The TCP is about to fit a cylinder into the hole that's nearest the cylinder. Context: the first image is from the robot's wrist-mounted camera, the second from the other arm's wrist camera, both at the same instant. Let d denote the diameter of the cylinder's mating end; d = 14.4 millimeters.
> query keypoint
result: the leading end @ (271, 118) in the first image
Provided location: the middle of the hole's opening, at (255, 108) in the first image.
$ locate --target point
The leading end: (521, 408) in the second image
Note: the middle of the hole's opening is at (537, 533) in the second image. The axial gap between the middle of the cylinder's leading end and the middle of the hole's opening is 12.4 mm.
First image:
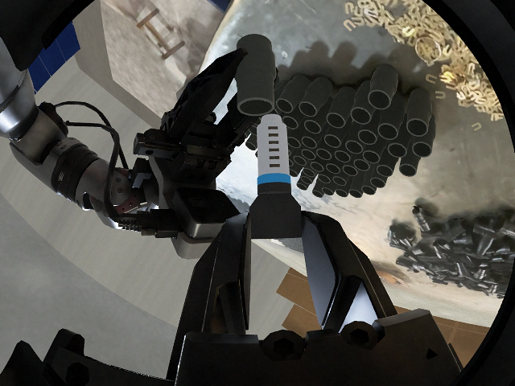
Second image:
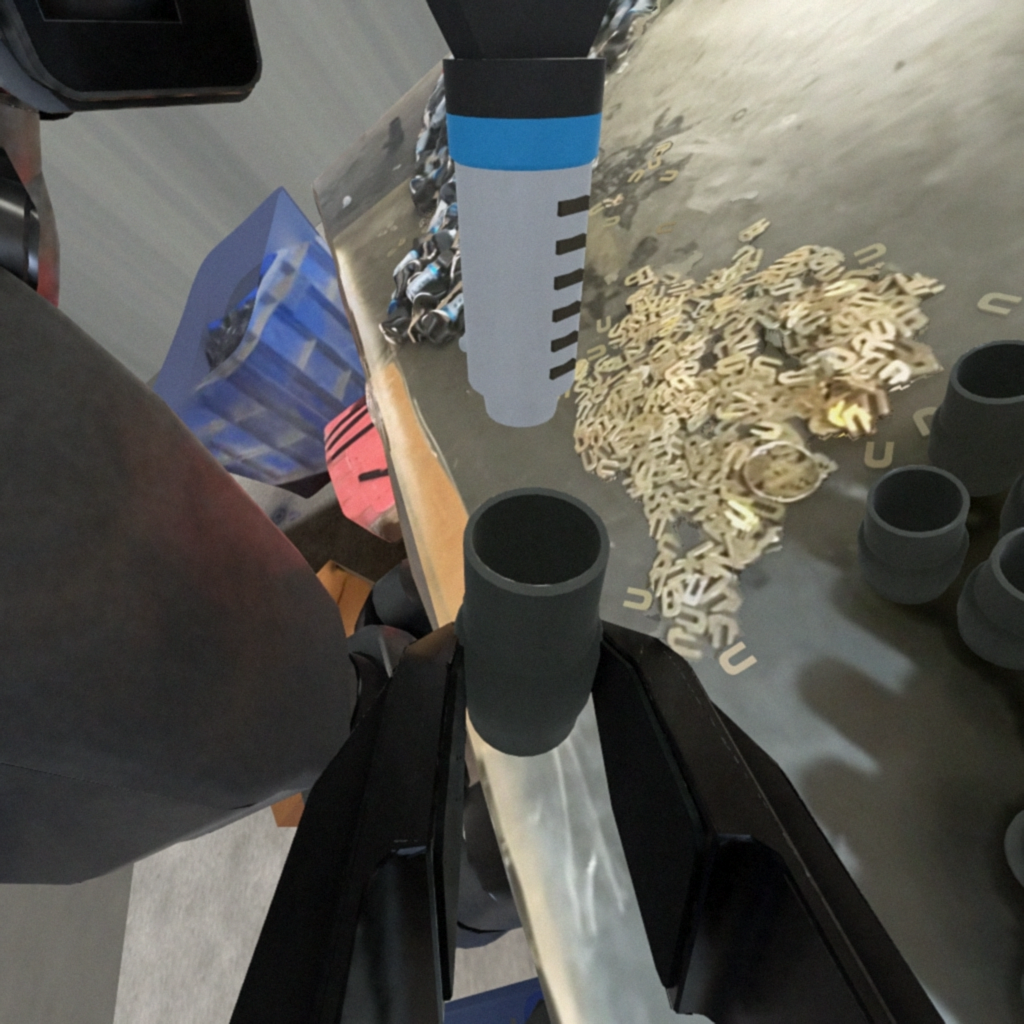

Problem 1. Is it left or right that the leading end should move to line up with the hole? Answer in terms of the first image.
Left
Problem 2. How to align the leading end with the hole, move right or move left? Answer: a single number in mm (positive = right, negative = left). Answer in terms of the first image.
-8
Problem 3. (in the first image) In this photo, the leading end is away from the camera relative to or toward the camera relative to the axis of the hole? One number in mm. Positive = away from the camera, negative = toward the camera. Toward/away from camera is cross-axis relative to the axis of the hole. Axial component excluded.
-11
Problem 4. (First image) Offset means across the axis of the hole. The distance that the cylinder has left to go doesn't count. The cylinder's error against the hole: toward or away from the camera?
Toward
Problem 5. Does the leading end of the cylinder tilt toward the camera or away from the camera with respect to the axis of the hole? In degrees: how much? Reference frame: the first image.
Away, 1°
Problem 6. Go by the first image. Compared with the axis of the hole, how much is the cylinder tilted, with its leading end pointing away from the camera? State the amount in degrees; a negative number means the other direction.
1
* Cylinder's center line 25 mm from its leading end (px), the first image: (273, 166)
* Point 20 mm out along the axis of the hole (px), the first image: (256, 140)
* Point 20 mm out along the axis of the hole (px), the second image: (545, 410)
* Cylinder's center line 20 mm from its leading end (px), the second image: (522, 260)
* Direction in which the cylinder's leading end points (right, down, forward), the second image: [0.00, 0.75, 0.67]
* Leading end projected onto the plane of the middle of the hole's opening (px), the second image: (518, 476)
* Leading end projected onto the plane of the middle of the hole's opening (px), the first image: (270, 97)
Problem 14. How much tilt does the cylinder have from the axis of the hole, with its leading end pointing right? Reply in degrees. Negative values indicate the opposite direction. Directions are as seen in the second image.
1
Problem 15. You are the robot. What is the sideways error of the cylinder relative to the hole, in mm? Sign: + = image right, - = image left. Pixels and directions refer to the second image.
-3 mm
